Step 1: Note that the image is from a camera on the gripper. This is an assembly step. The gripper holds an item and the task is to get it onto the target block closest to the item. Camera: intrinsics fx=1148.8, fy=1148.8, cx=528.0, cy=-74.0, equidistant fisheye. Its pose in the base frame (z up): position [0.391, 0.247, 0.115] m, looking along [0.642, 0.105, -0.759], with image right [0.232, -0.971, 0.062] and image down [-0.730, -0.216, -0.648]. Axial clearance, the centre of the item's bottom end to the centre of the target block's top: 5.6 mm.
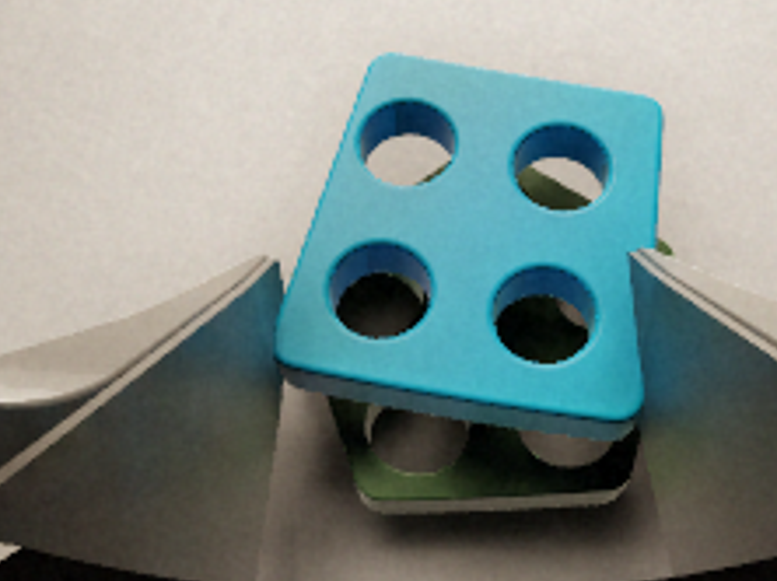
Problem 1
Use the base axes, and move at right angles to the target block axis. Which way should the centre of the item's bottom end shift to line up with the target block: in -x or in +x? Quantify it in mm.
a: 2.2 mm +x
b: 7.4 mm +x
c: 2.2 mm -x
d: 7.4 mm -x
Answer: d
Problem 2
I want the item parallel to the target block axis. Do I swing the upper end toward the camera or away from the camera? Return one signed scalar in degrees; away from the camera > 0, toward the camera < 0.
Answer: -1
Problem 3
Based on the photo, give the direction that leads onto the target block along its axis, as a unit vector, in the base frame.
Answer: [0.00, 0.00, -1.00]
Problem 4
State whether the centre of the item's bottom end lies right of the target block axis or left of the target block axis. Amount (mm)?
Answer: left, 1.5 mm
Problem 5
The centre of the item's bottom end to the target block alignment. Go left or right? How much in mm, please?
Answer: right, 1.5 mm
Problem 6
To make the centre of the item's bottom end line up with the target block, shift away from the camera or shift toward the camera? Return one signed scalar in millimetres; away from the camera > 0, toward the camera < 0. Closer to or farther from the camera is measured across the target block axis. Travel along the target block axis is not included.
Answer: -7.8
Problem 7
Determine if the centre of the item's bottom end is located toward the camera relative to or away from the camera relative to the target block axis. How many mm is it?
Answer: away, 7.8 mm
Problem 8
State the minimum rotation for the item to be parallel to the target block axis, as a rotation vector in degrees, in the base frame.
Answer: [1, 0, 0]
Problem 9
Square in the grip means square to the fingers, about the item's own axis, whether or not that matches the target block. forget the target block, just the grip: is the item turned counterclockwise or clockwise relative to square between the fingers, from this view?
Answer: clockwise
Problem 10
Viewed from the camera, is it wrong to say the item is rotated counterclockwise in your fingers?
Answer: Yes
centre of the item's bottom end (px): (482, 251)
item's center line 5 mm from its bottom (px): (482, 234)
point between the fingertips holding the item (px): (443, 281)
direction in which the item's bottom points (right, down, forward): [-0.05, 0.66, 0.75]
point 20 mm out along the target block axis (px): (493, 263)
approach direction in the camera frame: [-0.06, 0.65, 0.76]
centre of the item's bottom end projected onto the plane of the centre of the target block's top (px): (480, 269)
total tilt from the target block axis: 1 deg
